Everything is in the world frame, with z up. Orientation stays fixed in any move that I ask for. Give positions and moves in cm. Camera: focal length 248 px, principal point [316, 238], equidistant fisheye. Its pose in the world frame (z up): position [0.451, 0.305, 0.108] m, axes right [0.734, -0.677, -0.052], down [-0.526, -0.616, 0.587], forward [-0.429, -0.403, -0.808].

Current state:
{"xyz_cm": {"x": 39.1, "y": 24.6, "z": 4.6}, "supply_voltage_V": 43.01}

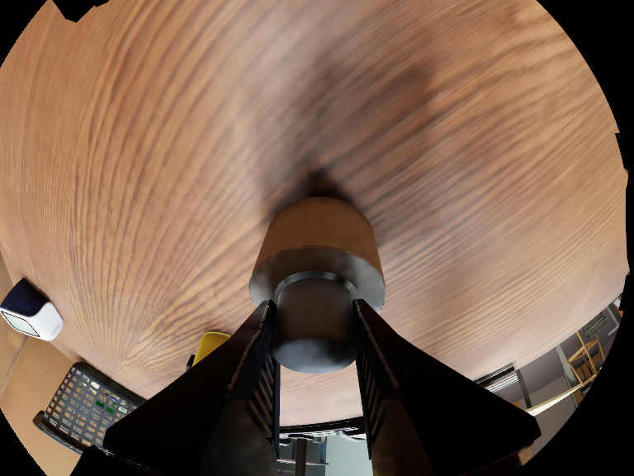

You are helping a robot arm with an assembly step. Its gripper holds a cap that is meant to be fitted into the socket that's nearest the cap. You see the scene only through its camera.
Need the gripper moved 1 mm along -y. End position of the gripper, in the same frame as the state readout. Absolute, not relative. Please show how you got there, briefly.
Now at {"x": 39.1, "y": 24.6, "z": 4.6}
Move by {"x": 0.0, "y": -0.1, "z": 0.0}
x: 39.1 + 0.0 = 39.1
y: 24.6 - 0.1 = 24.5
z: 4.6 + 0.0 = 4.6
Answer: {"x": 39.1, "y": 24.5, "z": 4.6}

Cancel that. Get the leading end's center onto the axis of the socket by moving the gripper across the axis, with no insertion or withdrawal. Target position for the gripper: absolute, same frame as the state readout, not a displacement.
{"x": 39.1, "y": 24.6, "z": 4.6}
